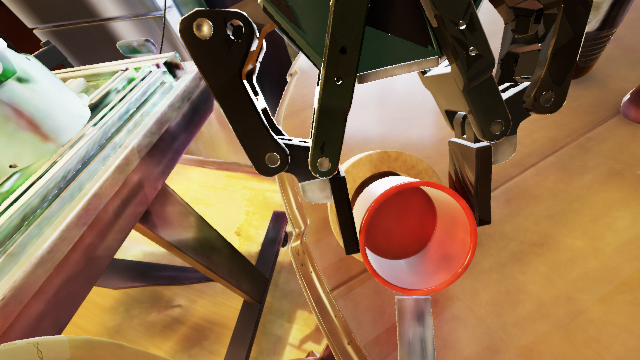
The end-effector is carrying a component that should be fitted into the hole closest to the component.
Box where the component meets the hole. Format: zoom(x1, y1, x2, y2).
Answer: zoom(300, 160, 440, 300)
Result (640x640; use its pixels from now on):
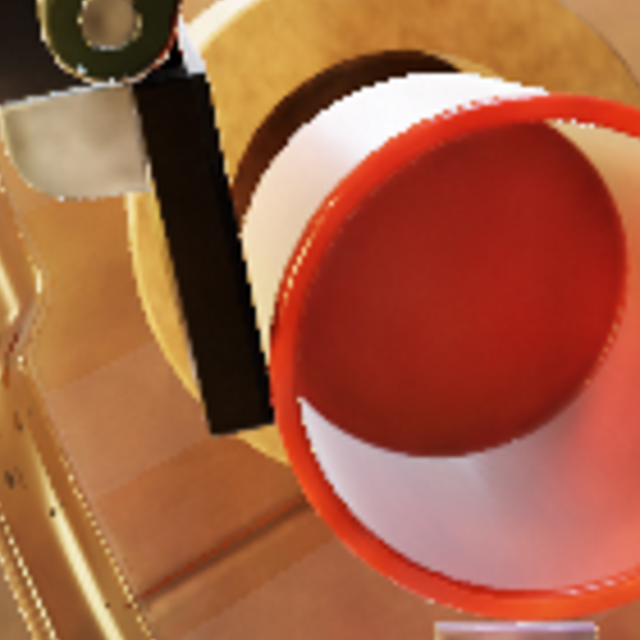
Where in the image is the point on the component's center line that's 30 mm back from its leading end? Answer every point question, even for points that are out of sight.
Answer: (522, 346)
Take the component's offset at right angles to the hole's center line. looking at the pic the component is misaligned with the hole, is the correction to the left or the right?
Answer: to the right
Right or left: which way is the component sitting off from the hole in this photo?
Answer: left
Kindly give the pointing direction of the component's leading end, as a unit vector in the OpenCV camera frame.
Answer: [0.00, -0.10, 1.00]
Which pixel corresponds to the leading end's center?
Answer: (435, 272)
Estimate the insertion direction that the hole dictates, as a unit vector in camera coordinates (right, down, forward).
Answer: [0.01, -0.08, 1.00]
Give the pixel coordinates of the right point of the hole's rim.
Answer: (580, 226)
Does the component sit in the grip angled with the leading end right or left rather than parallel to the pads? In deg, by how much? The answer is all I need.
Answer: 0°
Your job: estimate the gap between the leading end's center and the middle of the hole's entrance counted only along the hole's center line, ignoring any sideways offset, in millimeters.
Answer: 23.4 mm
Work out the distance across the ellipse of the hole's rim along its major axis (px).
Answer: 355 px
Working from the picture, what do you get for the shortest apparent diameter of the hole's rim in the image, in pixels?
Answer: 344 px
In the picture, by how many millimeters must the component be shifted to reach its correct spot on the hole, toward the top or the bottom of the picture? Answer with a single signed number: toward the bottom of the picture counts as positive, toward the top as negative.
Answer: -1.3 mm
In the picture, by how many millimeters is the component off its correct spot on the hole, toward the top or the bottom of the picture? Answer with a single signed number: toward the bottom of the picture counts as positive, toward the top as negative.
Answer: +1.3 mm
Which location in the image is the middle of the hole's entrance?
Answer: (403, 225)
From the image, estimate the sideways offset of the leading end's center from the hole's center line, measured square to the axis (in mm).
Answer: 2.2 mm
